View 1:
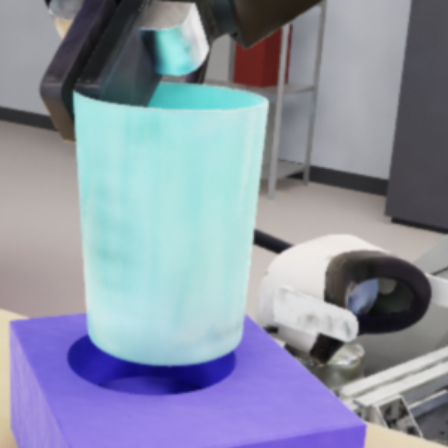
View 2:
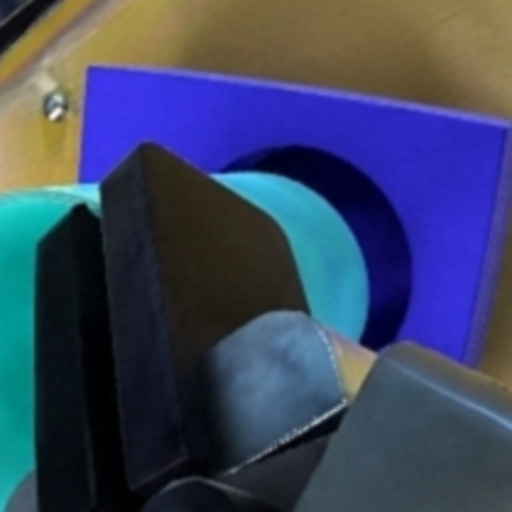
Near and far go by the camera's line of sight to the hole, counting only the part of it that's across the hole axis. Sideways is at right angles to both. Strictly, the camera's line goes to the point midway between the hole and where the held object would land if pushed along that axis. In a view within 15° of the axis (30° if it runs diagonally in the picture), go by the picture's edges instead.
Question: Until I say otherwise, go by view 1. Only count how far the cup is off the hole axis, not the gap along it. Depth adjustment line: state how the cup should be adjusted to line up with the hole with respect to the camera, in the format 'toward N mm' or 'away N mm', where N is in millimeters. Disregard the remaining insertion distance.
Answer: away 1.8 mm

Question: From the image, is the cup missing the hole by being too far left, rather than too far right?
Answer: No

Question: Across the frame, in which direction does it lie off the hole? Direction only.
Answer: right

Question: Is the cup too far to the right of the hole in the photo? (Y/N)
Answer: Y
